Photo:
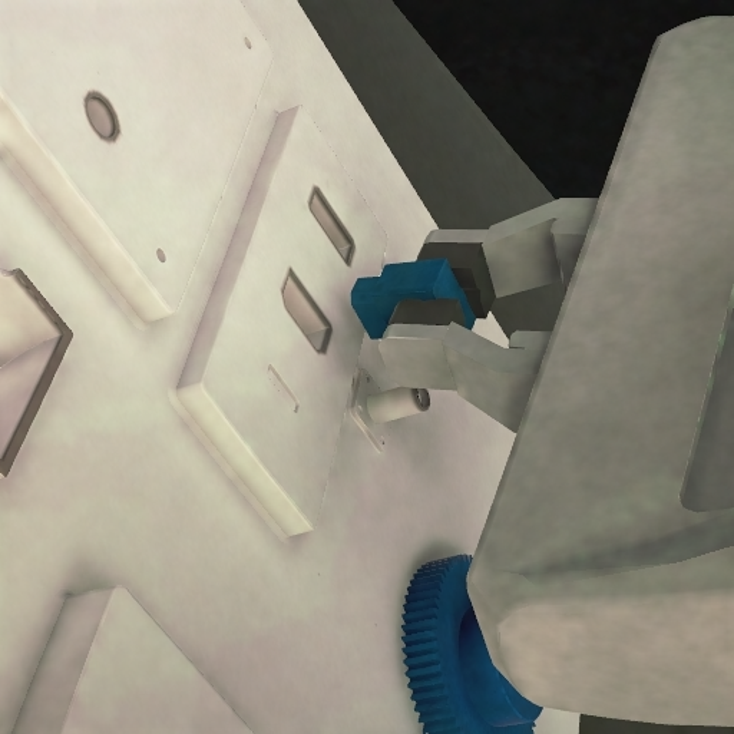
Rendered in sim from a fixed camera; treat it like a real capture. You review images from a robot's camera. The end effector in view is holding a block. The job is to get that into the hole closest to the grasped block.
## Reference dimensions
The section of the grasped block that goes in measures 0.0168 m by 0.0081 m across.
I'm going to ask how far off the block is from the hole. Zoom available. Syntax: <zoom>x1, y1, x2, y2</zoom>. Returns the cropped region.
<zoom>250, 240, 420, 410</zoom>
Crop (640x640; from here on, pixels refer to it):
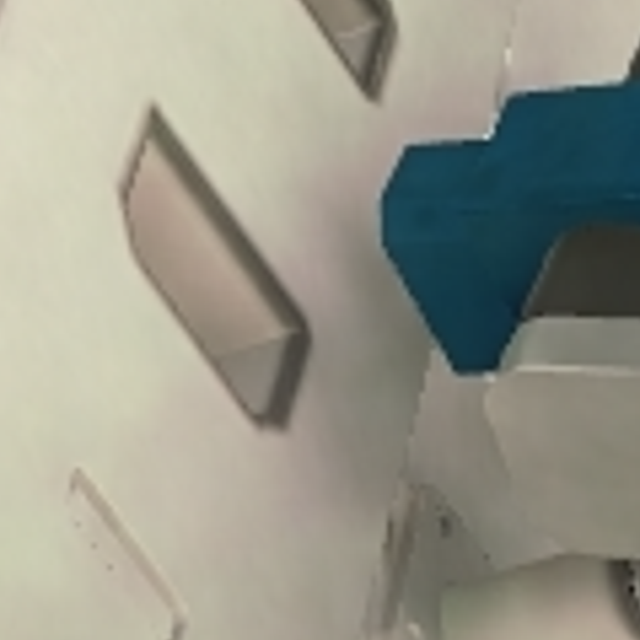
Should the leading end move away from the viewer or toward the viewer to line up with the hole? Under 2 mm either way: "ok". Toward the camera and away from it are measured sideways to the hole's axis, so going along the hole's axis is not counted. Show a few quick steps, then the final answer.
Leading end at (436, 270), hole at (213, 280)
Gap along the axis ≈ 10.9 mm
Pushed straight in, it lands at (302, 315)
Its miss has a component of 72.5 px away from the viewer
Scale that way ≈ 6.61 px/mm
Offset = 72.5 / 6.61 = 11.0 mm
So: toward
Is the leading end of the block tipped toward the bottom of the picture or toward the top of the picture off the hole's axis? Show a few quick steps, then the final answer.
Leading end at (436, 270)
10 mm back along its center line: (562, 260)
If it were straight, that would be at (562, 229)
The difference has a component of 29.3 px toward the bottom of the picture
At about 14.73 px/mm, that's 29.3 / 14.73 = 2.0 mm
Its tail end leans asin(2.0 / 10) = 12° that way, so its leading end points toward the top of the picture
So: up
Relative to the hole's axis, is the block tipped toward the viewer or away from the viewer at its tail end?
toward
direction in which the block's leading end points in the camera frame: [-0.86, 0.06, 0.51]
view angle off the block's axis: 59°
